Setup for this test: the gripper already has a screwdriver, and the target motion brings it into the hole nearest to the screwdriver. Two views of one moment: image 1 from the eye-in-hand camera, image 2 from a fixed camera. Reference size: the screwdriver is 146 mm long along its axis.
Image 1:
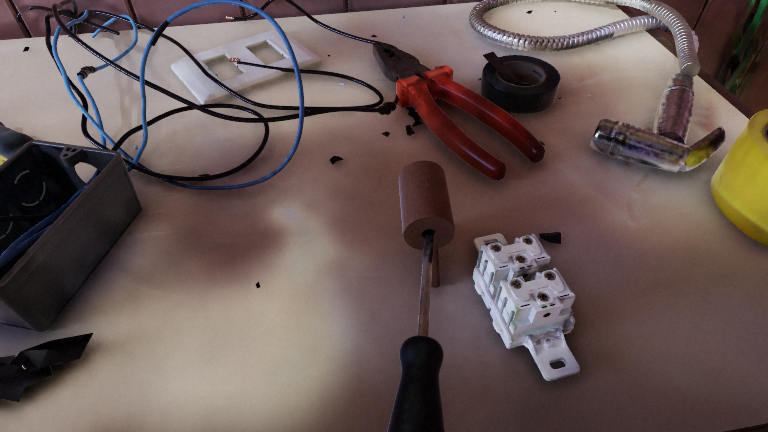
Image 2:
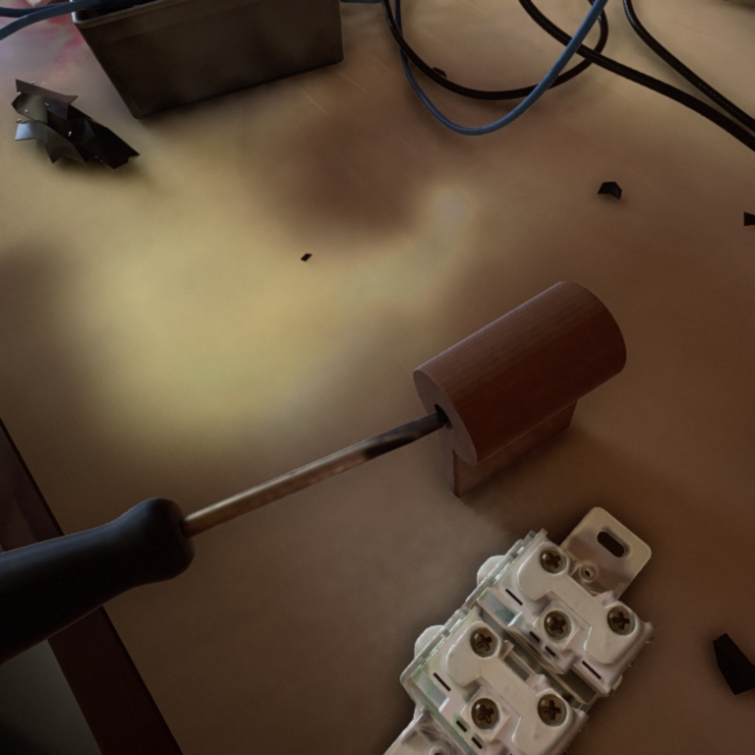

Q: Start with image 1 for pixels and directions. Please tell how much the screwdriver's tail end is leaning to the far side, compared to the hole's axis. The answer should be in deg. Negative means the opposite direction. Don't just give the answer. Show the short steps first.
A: If it were straight, the screwdriver would be seen about 49° from end-on
It's seen about 46° from end-on
Its tail end leans 49 - 46 = 3° to the near side, so its leading end points to the far side
So: -3

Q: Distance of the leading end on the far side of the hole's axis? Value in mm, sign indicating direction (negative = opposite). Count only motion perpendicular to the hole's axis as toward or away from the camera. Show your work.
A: Image 1: leading end at (429, 235), hole at (429, 234)
Image 2: leading end at (440, 419), hole at (443, 417)
Let g be the gap along the axis, d the offset away from image 1's camera, and s the offset to the right in image 1
s ≈ 0.1 mm
In image 1 it looks 0.5 mm out along the axis: 0.76 g + 0.65 d = 0.5
In image 2 it looks 0.9 mm out along the axis: 0.97 g + 0.21 d - 0.1 s = 0.9
Solving: g = 1.0 mm, d = -0.4 mm
So: -0.4

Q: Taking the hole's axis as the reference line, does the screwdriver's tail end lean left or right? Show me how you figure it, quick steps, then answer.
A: Leading end at (429, 235)
50 mm back along its center line: (423, 317)
If it were straight, that would be at (440, 320)
The difference has a component of 15.7 px left
At about 2.26 px/mm, that's 15.7 / 2.26 = 6.9 mm
Its tail end leans asin(6.9 / 50) = 8° that way, so its leading end points right
So: left

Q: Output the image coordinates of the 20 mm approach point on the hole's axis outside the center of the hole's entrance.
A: (433, 264)

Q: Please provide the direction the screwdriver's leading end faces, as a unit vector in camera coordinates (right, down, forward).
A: [0.11, -0.69, 0.71]

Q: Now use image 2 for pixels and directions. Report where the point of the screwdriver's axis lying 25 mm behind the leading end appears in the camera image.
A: (342, 460)

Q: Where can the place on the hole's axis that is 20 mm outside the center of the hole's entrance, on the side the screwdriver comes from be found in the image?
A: (372, 462)

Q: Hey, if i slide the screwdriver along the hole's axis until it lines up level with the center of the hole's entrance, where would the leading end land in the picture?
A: (443, 417)

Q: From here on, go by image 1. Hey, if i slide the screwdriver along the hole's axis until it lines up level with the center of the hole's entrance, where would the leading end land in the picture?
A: (429, 233)
